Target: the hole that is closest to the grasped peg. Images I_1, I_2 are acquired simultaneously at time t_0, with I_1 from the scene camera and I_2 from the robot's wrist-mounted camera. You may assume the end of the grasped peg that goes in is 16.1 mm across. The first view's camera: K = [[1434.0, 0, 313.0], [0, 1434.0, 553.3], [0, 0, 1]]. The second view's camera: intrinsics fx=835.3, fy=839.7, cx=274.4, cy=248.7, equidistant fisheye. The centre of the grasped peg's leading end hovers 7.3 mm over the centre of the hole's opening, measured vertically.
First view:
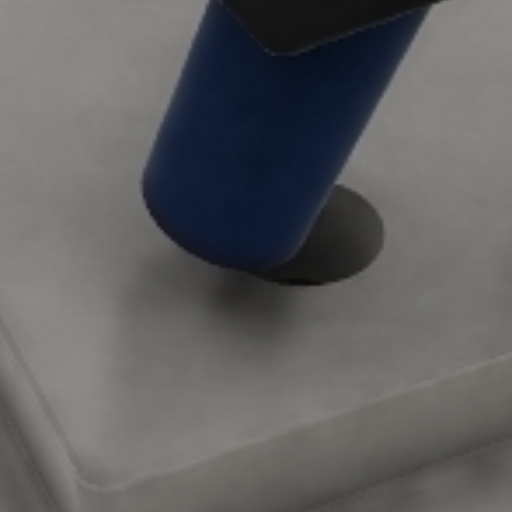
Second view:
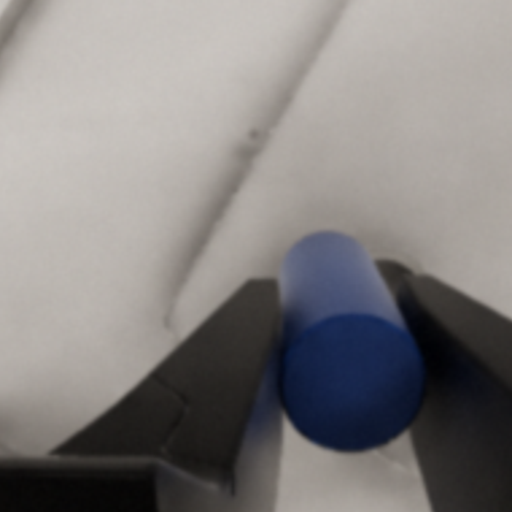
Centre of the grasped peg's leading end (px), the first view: (223, 207)
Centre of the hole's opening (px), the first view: (300, 228)
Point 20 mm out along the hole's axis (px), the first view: (308, 49)
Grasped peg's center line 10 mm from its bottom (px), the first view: (259, 129)
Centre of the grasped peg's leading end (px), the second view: (327, 278)
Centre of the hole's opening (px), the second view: (383, 297)
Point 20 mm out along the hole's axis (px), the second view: (388, 286)
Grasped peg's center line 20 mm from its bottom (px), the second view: (335, 311)
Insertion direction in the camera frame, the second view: [0.10, 0.14, 0.99]
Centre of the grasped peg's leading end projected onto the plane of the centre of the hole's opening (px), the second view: (328, 282)
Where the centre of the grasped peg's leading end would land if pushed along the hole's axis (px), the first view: (223, 268)

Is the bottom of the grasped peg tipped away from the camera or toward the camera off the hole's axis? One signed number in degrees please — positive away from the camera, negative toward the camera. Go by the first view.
7

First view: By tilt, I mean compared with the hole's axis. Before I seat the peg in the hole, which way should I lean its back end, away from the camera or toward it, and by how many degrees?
Away from the camera, by 7 degrees.

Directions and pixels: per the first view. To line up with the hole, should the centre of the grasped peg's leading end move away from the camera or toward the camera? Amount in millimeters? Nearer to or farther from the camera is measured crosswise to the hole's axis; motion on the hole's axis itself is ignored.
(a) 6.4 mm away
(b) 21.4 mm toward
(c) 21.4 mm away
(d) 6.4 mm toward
a

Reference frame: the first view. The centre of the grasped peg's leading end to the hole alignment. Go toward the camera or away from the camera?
Away

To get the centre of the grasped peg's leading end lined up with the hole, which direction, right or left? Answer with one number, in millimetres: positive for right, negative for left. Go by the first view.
7.4

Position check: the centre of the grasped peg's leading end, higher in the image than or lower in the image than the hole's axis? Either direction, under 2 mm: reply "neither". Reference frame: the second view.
Higher

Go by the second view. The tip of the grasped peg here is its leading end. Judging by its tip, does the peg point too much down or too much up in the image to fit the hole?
up

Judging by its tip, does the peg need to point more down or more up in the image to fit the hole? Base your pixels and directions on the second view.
down
